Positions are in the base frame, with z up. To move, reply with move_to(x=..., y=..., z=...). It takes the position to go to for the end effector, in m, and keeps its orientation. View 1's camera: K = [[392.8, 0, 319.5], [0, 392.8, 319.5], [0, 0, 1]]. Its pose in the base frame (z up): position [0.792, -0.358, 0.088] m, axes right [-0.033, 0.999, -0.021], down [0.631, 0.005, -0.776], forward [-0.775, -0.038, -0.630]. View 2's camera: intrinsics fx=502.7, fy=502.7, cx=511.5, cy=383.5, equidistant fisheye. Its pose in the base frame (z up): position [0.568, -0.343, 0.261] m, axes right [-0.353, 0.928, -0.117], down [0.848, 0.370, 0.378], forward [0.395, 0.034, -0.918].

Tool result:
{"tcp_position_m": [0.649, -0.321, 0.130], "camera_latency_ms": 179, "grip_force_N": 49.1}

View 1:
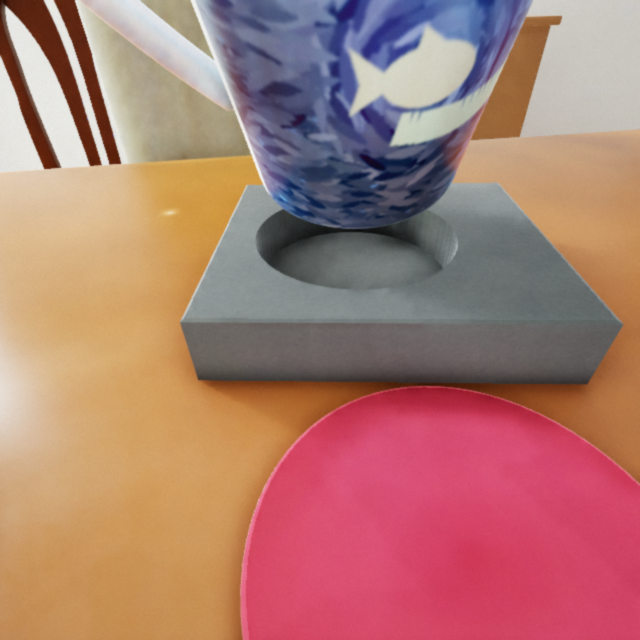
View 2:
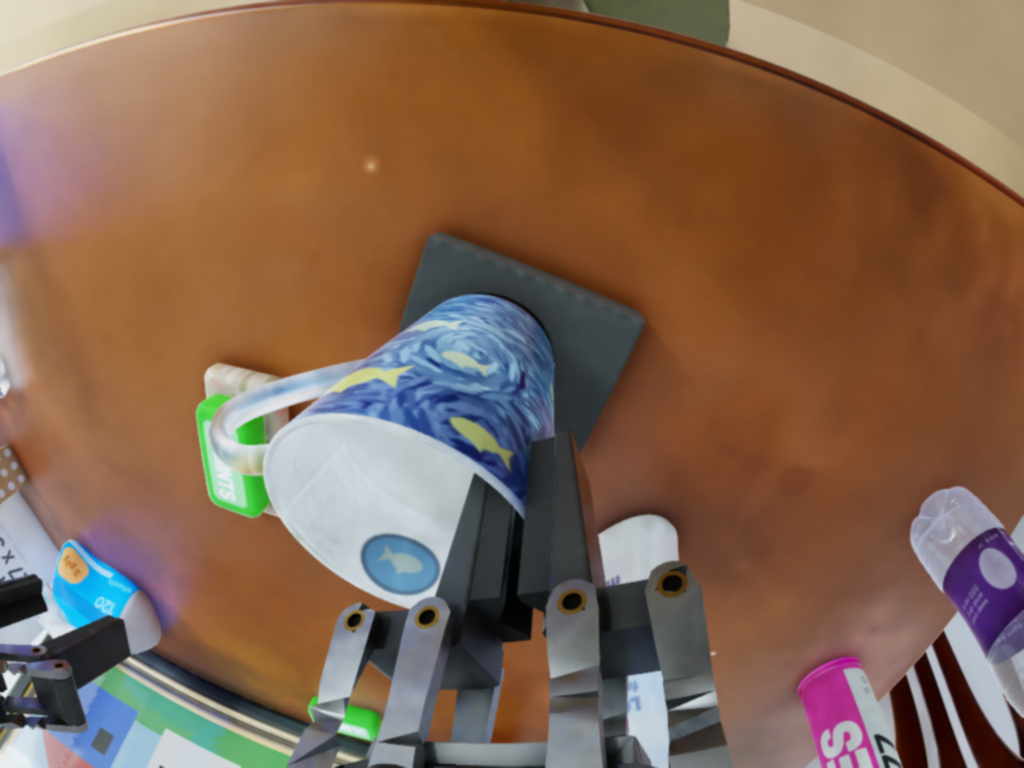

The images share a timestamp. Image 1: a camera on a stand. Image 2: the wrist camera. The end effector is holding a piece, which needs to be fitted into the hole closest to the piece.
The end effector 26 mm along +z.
move_to(x=0.649, y=-0.321, z=0.156)
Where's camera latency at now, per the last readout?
179 ms
